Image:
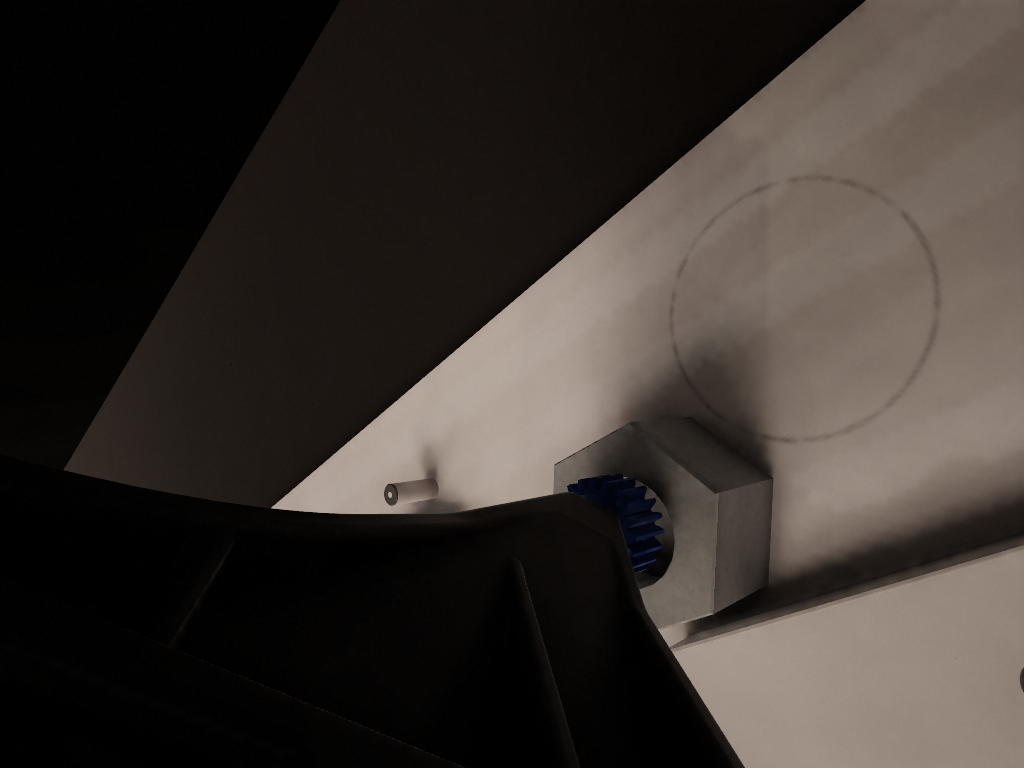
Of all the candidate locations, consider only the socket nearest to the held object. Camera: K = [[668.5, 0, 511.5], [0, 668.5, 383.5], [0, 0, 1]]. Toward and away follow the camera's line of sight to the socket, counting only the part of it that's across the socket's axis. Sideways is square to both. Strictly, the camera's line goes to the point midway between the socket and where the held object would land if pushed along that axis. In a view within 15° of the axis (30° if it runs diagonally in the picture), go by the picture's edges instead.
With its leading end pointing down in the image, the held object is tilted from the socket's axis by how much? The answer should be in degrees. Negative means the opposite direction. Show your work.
Leading end at (620, 523)
10 mm back along its center line: (593, 530)
If it were straight, that would be at (594, 531)
The difference has a component of 0.8 px up in the image
At about 4.83 px/mm, that's 0.8 / 4.83 = 0.2 mm
Its rear end leans asin(0.2 / 10) = 1° that way, so its leading end points down in the image
=> 1
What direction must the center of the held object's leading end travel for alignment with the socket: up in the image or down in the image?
Down
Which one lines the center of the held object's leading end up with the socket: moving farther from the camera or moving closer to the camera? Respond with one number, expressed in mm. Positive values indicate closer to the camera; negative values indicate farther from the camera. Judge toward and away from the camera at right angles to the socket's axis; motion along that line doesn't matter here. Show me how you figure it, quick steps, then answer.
Leading end at (620, 523), socket at (624, 532)
Gap along the axis ≈ 4.4 mm
Pushed straight in, it lands at (631, 520)
Its miss has a component of 10.2 px closer to the camera
Scale that way ≈ 3.57 px/mm
Offset = 10.2 / 3.57 = 2.9 mm
=> -2.9
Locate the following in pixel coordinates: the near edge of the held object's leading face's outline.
(661, 511)
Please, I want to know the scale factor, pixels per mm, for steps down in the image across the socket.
4.5
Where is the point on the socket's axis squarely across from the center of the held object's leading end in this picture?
(613, 535)
